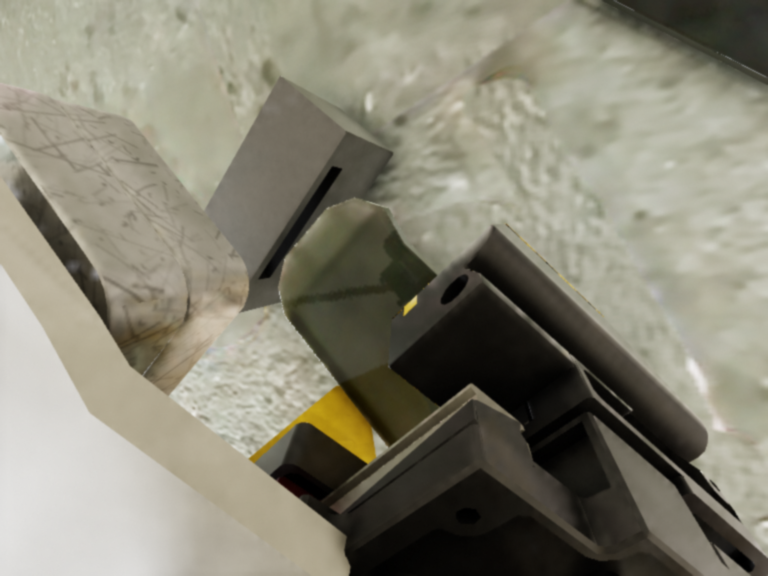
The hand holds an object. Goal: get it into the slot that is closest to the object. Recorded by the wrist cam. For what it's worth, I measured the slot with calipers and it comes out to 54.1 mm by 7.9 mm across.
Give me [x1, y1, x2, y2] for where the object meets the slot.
[200, 110, 500, 410]
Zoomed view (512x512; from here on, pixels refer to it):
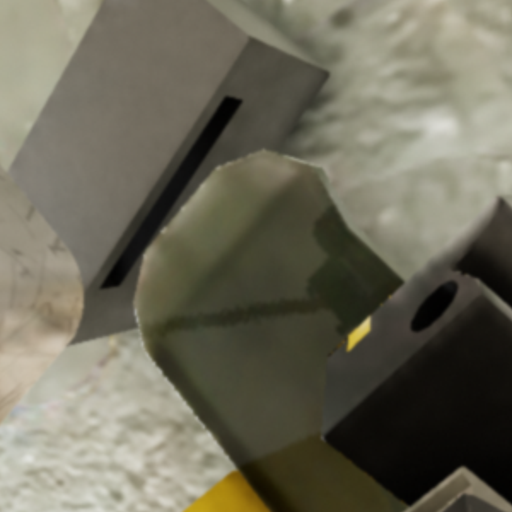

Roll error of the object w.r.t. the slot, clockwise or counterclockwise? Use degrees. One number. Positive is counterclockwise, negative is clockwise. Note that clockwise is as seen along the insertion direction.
1

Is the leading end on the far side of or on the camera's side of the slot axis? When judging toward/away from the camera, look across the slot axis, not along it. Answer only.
Camera's side

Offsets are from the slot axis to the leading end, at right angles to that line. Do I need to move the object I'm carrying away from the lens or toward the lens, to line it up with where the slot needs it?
I need to move it away from the lens.

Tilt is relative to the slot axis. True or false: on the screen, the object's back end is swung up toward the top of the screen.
False
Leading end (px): (182, 212)
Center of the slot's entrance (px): (168, 197)
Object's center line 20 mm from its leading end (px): (240, 279)
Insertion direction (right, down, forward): [-0.72, -0.66, 0.21]
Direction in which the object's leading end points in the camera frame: [-0.65, -0.73, 0.20]
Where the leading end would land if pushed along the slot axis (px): (160, 191)
